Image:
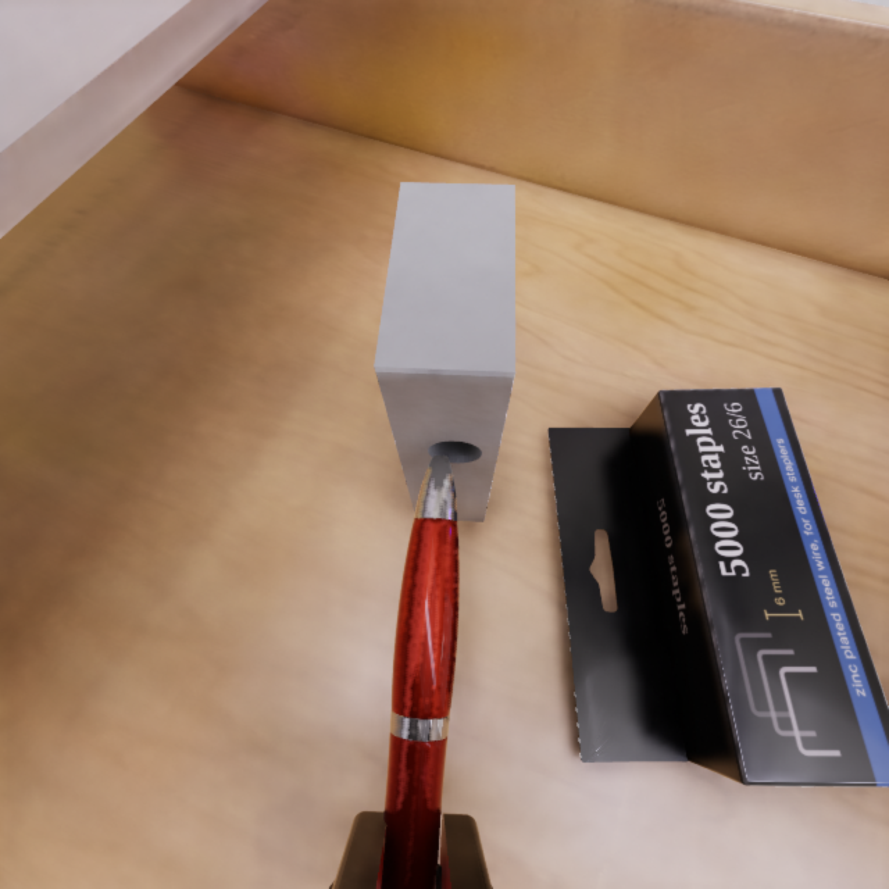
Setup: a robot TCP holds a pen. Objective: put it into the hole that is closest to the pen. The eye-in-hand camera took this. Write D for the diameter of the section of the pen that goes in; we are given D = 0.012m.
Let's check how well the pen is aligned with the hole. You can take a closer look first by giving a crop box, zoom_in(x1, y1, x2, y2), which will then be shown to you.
zoom_in(350, 360, 680, 690)
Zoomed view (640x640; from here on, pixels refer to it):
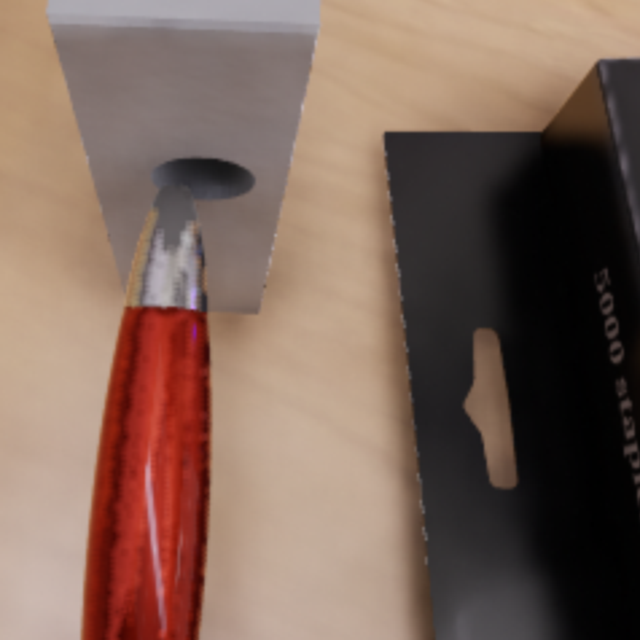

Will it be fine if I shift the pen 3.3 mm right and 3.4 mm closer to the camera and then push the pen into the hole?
No. That move goes the wrong way. Swing the pen's rear end 7 degrees closer to the camera, pivoting on its leading end. Move the pen 3.3 mm right and 3.4 mm farther from the camera. Then push it straight in.

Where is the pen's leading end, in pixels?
x=175, y=187

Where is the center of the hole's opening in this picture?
x=203, y=180

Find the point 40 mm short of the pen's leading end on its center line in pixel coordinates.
x=147, y=546

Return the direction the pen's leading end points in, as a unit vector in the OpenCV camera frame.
[0.07, -0.95, 0.30]

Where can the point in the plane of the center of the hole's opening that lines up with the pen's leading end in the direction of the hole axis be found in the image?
x=176, y=167

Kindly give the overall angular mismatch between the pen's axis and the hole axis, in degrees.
7 degrees
